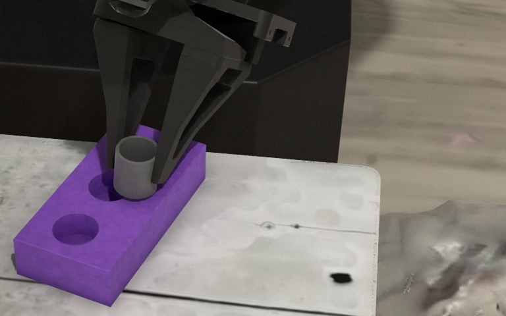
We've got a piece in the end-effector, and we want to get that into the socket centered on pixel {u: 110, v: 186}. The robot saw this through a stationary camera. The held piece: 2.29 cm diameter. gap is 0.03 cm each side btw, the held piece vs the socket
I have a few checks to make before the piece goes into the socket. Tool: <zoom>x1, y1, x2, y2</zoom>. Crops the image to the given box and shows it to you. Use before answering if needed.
<zoom>70, 120, 220, 270</zoom>
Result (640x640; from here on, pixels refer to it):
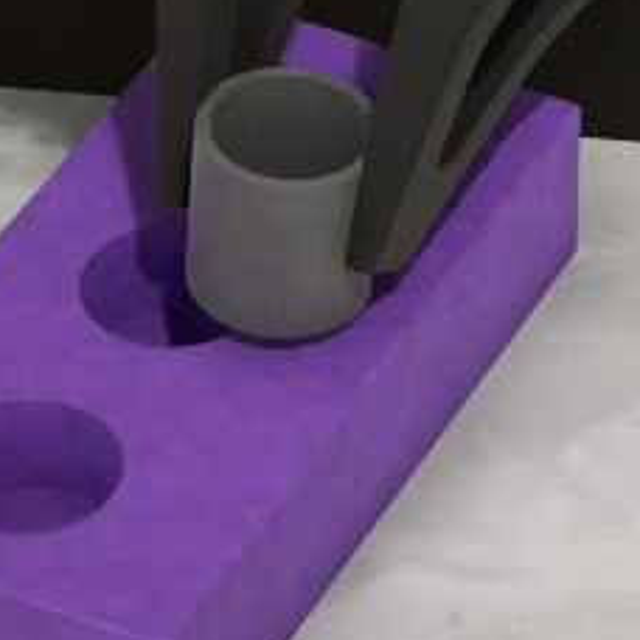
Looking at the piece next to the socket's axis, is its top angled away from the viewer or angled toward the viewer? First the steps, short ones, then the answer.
If it were straight, the piece would be seen about 50° from end-on
It's seen about 48° from end-on
Its top leans 50 - 48 = 2° toward the viewer, so its leading end points away from the viewer
Final answer: toward
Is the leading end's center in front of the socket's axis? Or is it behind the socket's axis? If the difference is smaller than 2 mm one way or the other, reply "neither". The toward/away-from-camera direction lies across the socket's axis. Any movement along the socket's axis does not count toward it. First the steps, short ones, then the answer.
Leading end at (278,275), socket at (173,284)
Gap along the axis ≈ 3.2 mm
Pushed straight in, it lands at (279,295)
Its miss has a component of 14.0 px toward the viewer
Scale that way ≈ 5.22 px/mm
Offset = 14.0 / 5.22 = 2.7 mm
Final answer: in front
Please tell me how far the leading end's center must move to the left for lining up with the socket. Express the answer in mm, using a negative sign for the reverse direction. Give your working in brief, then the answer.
Leading end at (278,275), socket at (173,284)
Gap along the axis ≈ 3.2 mm
Pushed straight in, it lands at (279,295)
Its miss has a component of 105.0 px to the right
Scale that way ≈ 8.09 px/mm
Offset = 105.0 / 8.09 = 13.0 mm
Final answer: 13.0
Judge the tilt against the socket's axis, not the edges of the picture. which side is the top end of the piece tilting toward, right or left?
right
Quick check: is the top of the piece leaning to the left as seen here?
No.
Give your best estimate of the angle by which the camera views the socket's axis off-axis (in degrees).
50 degrees
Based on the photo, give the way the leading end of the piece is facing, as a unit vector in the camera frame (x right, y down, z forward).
[-0.12, 0.76, 0.64]
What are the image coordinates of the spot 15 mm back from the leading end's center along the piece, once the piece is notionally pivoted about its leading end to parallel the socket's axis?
(276,181)
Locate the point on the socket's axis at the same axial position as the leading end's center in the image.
(173,264)
